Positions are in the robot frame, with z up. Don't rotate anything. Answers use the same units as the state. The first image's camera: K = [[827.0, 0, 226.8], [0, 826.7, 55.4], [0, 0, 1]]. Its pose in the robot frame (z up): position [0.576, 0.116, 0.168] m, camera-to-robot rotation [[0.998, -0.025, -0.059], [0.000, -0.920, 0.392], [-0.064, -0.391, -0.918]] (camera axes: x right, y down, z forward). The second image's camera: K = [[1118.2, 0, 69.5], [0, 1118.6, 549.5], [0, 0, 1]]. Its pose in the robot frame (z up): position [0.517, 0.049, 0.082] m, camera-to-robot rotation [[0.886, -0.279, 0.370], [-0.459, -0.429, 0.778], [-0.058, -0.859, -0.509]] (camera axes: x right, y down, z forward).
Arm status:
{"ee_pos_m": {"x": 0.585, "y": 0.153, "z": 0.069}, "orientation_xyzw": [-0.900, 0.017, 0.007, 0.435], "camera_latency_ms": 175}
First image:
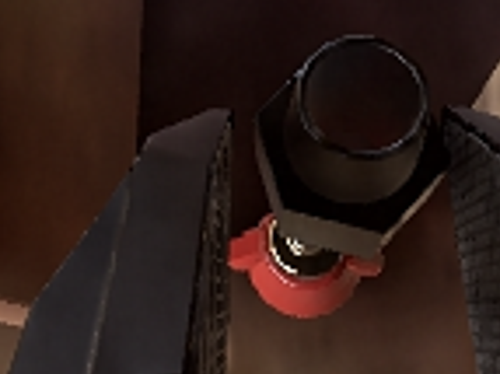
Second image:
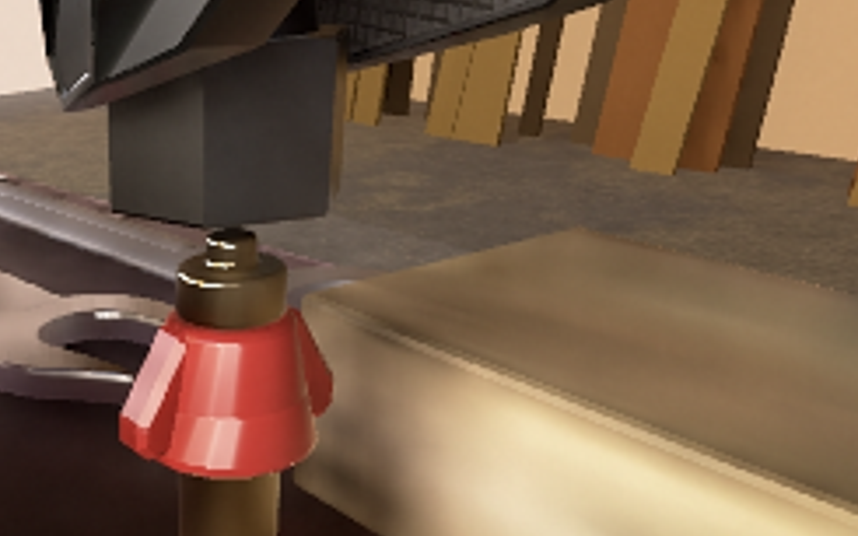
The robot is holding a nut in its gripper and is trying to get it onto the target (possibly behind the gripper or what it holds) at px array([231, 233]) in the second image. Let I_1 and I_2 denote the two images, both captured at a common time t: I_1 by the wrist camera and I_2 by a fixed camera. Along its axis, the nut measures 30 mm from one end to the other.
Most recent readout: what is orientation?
[-0.900, 0.017, 0.007, 0.435]

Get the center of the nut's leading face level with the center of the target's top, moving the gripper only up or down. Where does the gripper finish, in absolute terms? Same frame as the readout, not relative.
{"x": 0.585, "y": 0.153, "z": 0.068}
